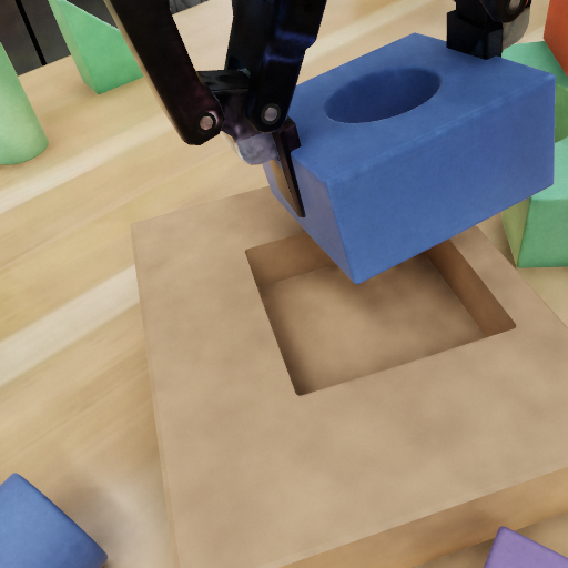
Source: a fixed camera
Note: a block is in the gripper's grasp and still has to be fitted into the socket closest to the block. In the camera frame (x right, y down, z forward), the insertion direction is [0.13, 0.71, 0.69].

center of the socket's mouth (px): [366, 284]
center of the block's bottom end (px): [397, 190]
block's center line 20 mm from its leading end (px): [388, 142]
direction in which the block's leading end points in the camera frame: [0.29, 0.74, 0.61]
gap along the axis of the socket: 23 mm
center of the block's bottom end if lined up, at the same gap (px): [364, 237]
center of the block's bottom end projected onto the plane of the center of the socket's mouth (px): [396, 236]
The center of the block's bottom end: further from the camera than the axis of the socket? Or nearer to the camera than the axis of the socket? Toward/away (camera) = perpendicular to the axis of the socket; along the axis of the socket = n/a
further
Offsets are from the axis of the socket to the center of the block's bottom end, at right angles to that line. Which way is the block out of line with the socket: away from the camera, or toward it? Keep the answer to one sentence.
It is out of line away from the camera.
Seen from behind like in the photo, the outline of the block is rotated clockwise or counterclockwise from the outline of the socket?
counterclockwise
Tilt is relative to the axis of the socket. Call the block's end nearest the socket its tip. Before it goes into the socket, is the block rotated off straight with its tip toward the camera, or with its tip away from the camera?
It's rotated with its tip toward the camera.
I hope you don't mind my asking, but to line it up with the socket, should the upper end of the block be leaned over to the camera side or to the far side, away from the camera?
Camera side
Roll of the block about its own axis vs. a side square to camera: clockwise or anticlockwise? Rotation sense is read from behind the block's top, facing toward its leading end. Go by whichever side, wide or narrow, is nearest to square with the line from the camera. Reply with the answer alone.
anticlockwise
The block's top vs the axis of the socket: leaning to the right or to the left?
left
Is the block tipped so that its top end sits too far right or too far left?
left
